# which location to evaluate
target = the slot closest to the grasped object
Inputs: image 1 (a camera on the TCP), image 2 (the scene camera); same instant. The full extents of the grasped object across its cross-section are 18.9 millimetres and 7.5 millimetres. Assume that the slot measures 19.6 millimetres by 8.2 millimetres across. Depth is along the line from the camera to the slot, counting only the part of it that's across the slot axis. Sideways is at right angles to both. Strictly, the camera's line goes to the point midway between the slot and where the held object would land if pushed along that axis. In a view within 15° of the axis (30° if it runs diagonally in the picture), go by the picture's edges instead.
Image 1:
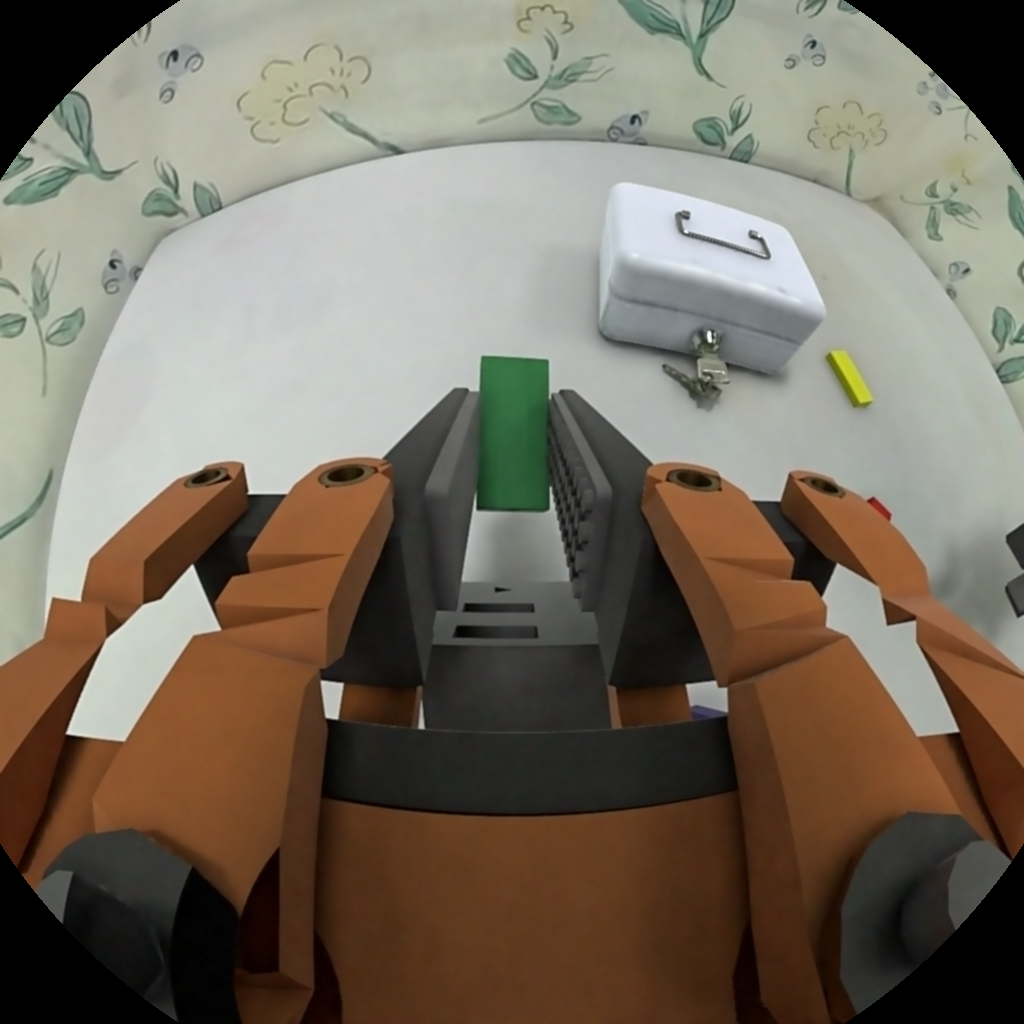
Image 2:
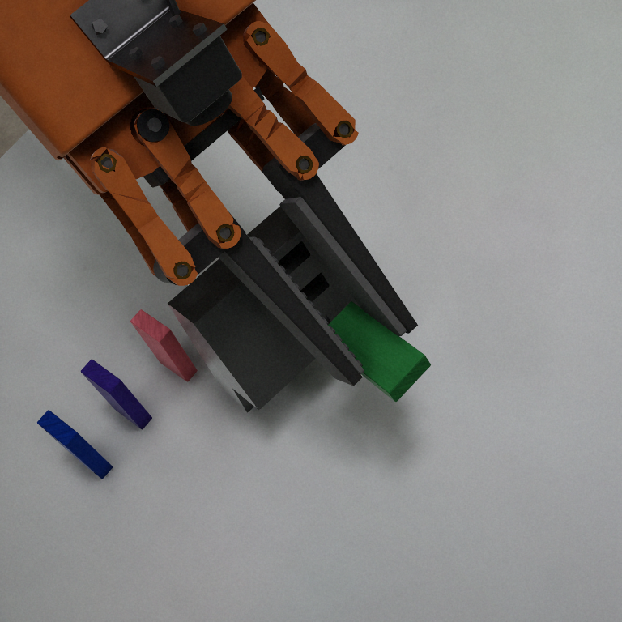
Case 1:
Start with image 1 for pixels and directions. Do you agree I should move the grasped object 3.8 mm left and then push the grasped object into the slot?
No. Swing the grasped object's back end 11 deg toward the camera, pivoting on its leading end. Twist it 6 deg clockwise, as seen from its back end. Then make that move, and guide it straight in.

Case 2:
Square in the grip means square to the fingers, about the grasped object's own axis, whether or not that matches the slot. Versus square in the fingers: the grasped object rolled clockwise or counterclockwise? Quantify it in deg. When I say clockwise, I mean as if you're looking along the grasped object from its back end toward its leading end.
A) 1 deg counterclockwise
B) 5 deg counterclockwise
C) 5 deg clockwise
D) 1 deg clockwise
B

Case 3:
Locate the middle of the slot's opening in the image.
(498,607)

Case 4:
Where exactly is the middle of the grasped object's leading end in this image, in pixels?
(512,510)

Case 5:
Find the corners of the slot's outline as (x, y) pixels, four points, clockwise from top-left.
(464,602), (533,603), (535,612), (461,612)

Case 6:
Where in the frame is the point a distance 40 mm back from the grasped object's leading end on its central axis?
(513,369)

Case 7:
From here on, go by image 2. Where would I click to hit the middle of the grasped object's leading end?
(337,322)

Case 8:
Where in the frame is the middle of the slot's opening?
(308,294)

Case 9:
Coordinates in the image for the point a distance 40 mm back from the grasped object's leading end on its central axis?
(406,375)

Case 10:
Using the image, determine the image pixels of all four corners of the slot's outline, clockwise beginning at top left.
(286,303), (321,272), (329,285), (295,317)

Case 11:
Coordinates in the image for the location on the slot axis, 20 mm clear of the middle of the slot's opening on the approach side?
(335,310)

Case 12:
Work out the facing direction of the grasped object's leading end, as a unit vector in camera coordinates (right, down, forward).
[-0.60, -0.47, 0.65]

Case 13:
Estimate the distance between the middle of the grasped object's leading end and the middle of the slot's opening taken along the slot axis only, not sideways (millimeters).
26.6 mm

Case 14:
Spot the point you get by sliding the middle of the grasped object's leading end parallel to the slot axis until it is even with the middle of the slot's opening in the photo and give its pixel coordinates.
(301,300)

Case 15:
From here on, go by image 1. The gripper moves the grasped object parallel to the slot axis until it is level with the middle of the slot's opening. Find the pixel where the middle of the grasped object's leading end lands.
(512,607)

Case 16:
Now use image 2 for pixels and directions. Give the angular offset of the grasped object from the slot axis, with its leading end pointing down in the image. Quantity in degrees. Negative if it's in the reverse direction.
-5

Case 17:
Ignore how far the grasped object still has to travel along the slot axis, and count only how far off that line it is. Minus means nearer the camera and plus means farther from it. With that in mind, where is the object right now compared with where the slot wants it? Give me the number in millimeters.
-1.4 mm

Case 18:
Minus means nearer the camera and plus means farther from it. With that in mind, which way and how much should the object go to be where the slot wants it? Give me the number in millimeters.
+1.4 mm

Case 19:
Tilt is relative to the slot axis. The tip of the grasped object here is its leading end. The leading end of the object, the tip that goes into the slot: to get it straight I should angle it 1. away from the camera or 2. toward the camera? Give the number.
1

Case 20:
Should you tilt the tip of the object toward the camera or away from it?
away
